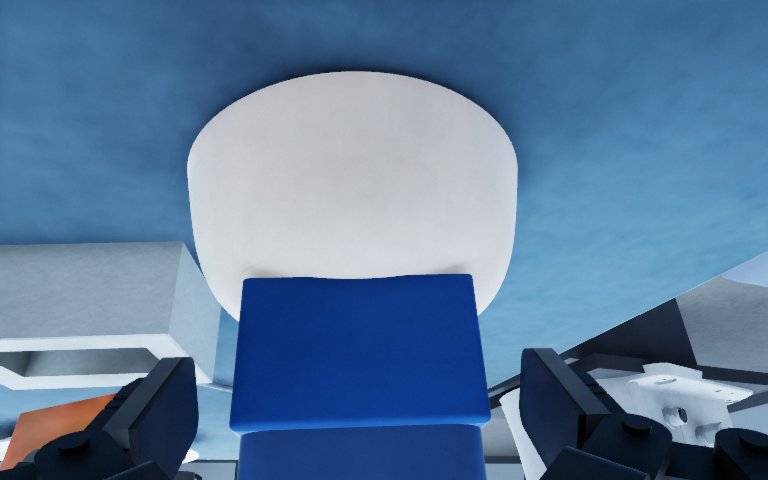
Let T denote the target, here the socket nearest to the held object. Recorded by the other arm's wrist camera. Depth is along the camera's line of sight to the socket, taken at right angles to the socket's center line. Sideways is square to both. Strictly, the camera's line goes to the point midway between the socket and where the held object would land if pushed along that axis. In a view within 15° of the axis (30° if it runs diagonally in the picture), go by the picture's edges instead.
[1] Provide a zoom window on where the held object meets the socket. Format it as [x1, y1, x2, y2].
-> [0, 110, 370, 480]
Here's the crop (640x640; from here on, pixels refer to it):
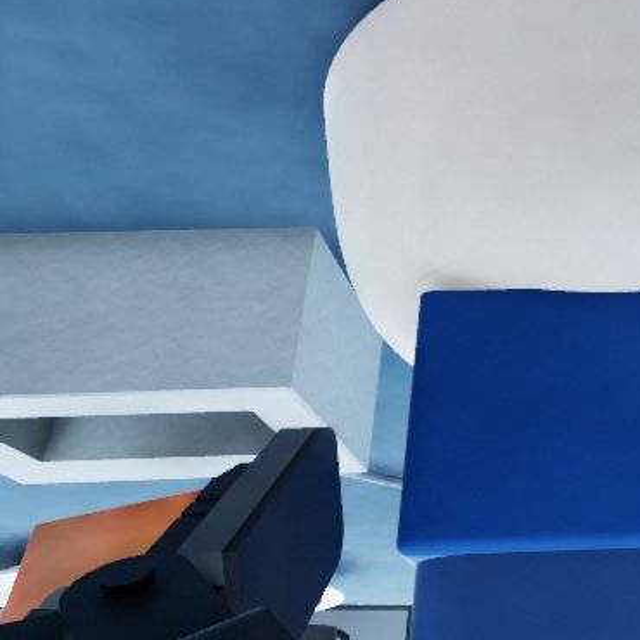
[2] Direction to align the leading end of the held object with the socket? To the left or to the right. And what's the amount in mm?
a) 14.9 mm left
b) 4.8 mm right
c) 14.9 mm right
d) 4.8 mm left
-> a
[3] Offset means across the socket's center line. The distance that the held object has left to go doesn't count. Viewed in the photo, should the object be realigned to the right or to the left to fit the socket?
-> Left
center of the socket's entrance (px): (140, 437)
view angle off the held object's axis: 66 degrees
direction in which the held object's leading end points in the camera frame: [-0.09, -0.74, 0.66]
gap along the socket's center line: 19.6 mm
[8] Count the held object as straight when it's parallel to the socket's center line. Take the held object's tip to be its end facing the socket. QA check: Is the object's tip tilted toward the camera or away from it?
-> The tip is tilted 12° away from the camera.
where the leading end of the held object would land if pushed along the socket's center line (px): (204, 448)
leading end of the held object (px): (188, 526)
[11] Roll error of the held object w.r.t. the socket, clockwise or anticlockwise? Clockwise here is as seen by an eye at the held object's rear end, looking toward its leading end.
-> anticlockwise
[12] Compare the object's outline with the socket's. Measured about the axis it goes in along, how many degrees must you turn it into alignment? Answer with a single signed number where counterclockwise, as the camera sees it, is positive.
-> -15 degrees
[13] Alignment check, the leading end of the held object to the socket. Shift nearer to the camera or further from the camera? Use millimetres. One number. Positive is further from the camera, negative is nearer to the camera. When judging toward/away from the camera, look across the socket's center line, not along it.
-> -4.4
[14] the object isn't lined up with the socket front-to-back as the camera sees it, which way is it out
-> back, away from the camera
